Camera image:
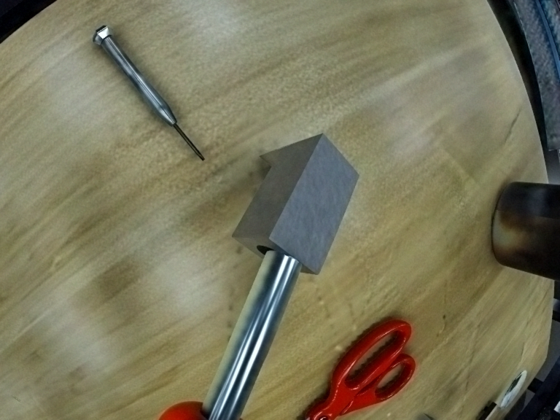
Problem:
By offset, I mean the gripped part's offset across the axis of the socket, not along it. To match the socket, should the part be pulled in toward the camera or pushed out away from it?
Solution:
Pushed out
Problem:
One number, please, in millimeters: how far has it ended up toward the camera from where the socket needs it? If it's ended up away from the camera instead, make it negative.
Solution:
+6.1 mm
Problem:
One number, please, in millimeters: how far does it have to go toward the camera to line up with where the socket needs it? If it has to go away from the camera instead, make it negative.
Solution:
-6.1 mm
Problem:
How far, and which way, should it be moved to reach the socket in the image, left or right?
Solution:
3.3 mm left
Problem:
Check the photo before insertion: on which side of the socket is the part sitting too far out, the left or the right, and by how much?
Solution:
The right, 3.3 mm
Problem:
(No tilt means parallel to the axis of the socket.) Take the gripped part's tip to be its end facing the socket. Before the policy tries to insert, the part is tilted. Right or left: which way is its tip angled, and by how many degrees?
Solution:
Left, 4 degrees
